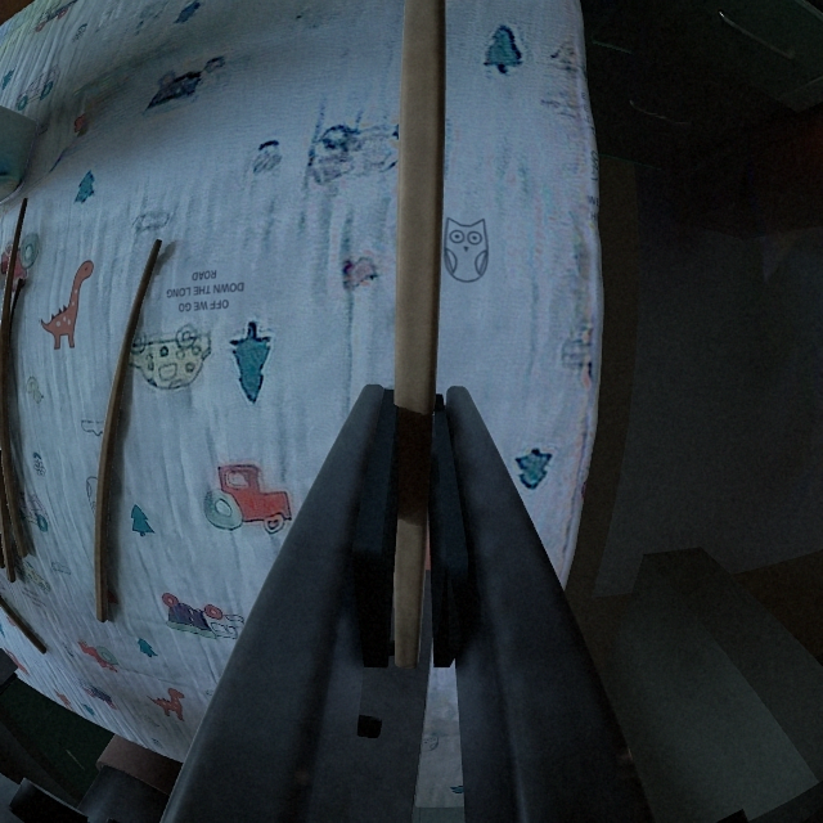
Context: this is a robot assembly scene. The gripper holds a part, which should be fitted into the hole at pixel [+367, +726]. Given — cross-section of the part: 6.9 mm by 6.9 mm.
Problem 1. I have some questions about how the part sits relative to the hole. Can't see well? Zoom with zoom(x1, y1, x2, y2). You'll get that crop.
zoom(280, 570, 480, 770)
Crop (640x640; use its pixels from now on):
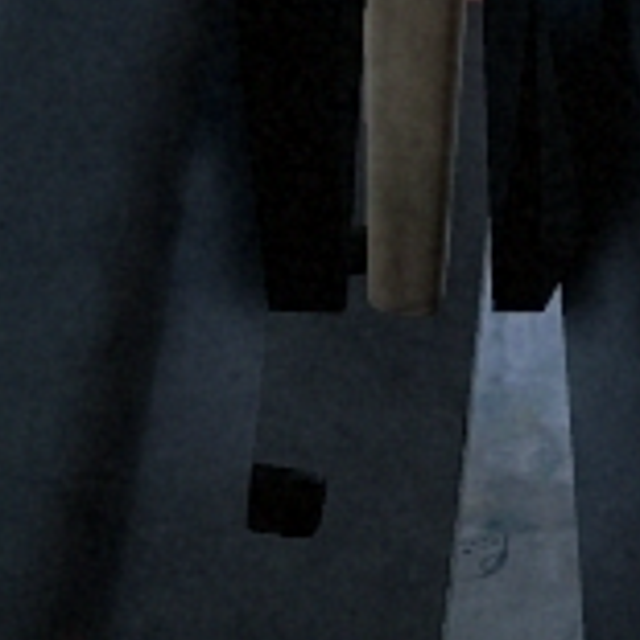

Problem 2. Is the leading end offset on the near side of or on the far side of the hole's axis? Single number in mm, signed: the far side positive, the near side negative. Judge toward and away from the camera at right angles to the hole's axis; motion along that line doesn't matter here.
18

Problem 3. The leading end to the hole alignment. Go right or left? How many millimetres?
12 mm left

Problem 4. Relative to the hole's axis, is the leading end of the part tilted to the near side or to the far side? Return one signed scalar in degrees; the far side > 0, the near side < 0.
13

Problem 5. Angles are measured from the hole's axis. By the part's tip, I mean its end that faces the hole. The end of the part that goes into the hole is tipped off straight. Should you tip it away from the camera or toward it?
toward

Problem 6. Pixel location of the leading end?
(407, 293)

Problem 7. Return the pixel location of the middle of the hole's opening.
(279, 500)

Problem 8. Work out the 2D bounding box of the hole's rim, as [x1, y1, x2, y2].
[225, 461, 330, 540]

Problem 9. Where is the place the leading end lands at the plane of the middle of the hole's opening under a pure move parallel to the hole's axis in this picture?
(405, 354)
